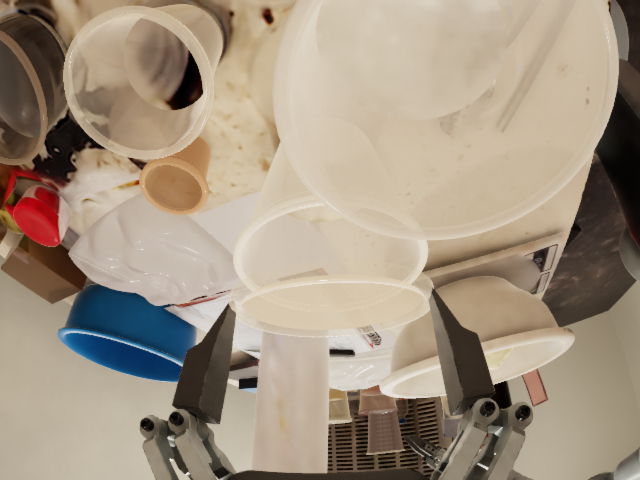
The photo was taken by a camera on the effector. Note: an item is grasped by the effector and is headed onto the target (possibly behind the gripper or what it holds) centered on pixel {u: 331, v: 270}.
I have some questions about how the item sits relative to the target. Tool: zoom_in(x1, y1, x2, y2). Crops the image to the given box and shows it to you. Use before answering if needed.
zoom_in(140, 90, 530, 480)
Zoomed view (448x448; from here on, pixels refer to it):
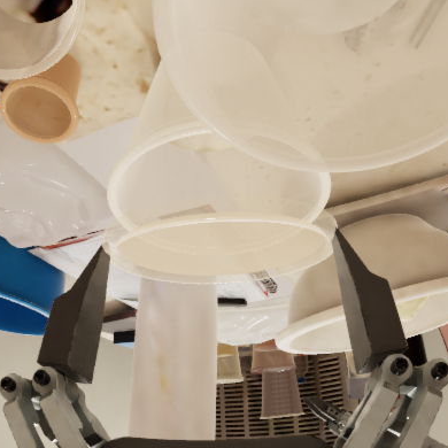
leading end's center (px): (220, 244)
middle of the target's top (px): (219, 207)
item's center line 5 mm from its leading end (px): (221, 255)
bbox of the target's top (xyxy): [106, 125, 330, 256]
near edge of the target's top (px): (215, 125)
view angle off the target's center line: 57°
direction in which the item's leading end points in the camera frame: [-0.03, -0.87, 0.49]
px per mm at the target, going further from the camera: 1.1
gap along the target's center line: 0.020 m
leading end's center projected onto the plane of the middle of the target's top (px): (219, 208)
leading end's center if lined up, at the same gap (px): (221, 243)
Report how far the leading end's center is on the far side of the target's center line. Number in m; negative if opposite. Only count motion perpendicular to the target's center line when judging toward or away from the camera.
+0.001
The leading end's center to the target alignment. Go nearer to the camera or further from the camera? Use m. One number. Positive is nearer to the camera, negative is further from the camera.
+0.001
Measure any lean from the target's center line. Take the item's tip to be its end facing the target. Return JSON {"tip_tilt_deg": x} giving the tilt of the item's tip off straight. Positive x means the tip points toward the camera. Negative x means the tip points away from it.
{"tip_tilt_deg": 9}
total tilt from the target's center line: 9°
